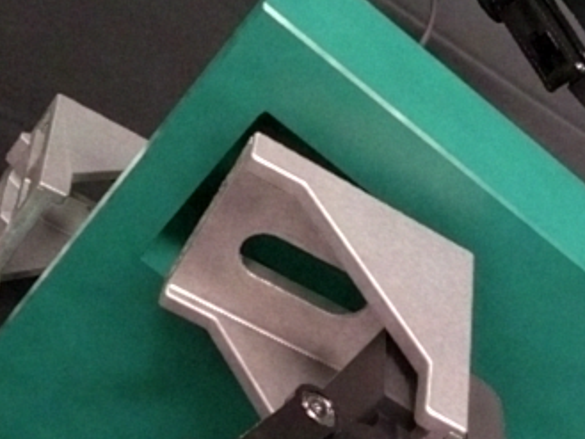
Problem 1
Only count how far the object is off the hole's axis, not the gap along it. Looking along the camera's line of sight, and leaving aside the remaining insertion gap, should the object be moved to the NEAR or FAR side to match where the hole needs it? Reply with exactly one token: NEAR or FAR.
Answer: FAR
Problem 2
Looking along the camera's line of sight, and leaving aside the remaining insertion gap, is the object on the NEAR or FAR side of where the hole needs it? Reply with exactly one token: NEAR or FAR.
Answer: NEAR
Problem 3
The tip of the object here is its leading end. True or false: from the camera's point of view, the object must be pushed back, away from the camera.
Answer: True
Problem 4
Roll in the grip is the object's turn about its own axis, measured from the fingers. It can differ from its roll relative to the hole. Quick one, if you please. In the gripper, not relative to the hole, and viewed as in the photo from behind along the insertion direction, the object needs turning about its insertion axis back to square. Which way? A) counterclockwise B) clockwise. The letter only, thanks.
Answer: B
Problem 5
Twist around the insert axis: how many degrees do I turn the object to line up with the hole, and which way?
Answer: 8°, clockwise
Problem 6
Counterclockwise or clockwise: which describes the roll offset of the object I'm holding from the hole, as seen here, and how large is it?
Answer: Counterclockwise, 8°.
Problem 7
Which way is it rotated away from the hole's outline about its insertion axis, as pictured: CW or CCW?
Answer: CCW
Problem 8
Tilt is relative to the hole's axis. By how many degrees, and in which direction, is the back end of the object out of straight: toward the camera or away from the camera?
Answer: 9°, away from the camera
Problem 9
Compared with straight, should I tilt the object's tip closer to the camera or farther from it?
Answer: Farther from the camera.
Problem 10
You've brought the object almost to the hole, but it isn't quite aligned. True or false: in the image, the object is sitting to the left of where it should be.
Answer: False
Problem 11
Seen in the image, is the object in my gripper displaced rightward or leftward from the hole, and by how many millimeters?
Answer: Rightward, 3.0 mm
